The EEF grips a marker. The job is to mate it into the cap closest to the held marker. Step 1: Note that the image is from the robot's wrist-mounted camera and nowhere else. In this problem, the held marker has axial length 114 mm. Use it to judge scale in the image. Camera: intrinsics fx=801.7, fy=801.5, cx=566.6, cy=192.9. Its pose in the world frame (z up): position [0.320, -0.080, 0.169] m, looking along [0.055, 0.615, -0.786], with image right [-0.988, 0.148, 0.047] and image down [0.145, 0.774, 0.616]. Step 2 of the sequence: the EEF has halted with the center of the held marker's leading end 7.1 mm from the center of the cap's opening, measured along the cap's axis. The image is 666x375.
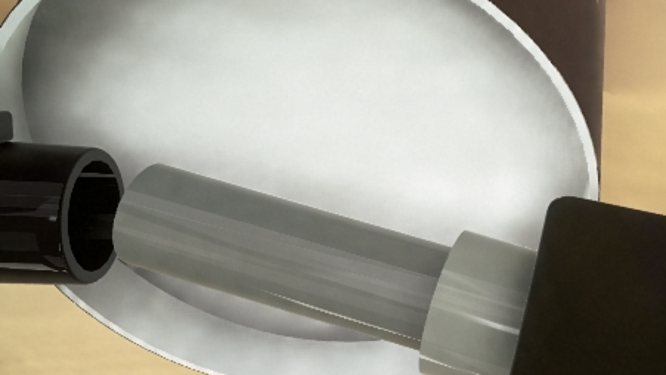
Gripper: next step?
Tilt the marker's rear end 14° toward the top of the picture and 9° away from the viewer, pivoting on its leading end. Shift the marker 6.5 mm away from the viewer. Then guide it straight in.
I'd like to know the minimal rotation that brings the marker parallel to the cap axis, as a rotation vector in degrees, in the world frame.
[-4, -15, 5]
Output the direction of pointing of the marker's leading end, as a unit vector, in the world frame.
[0.91, -0.32, -0.26]
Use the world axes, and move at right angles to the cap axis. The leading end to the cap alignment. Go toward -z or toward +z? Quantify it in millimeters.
-z, 4.7 mm
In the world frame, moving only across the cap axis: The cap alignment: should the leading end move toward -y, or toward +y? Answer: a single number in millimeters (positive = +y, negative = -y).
4.3
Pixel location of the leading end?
(147, 213)
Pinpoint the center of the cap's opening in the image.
(96, 215)
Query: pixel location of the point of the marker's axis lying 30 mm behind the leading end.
(482, 311)
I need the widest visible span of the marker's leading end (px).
106 px
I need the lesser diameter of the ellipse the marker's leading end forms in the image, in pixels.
57 px
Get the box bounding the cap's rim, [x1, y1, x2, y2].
[67, 160, 121, 271]
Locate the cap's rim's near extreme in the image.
(67, 214)
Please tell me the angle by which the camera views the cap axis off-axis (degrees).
66°
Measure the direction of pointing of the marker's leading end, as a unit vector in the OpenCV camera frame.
[-0.96, -0.27, 0.06]
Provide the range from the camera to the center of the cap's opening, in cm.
8.6 cm
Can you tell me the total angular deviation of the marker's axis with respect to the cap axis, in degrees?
16°
